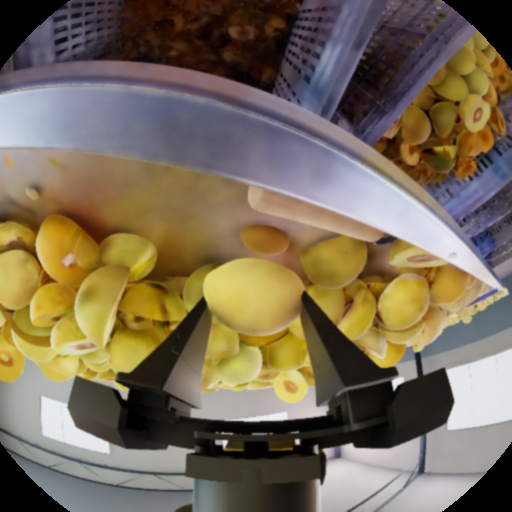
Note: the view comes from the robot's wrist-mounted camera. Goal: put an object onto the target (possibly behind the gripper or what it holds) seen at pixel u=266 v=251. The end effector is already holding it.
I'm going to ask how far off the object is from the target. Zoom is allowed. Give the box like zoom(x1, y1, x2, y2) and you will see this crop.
zoom(190, 240, 330, 380)
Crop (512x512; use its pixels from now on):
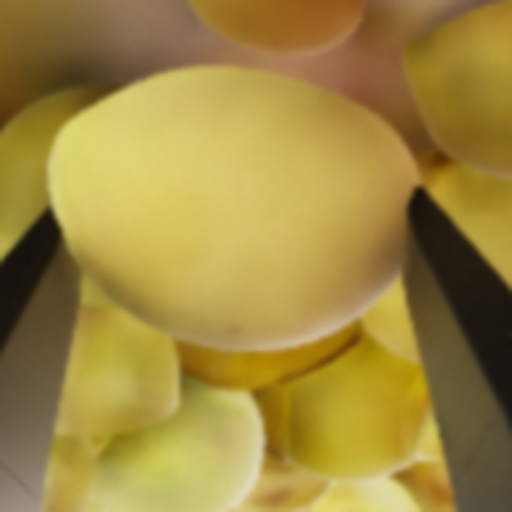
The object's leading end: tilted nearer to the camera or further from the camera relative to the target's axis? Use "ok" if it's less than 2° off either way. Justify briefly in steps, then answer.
If it were straight, the object would be seen about 70° from end-on
It's seen about 53° from end-on
Its back end leans 70 - 53 = 17° nearer to the camera, so its leading end points further from the camera
Final answer: Further
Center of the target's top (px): (278, 43)
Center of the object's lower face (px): (238, 191)
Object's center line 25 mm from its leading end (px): (243, 310)
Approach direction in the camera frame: [-0.05, -0.87, 0.49]
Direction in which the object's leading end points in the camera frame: [-0.03, -0.69, 0.73]
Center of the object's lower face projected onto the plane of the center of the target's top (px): (231, 46)
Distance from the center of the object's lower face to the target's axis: 9.4 mm
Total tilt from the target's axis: 18°
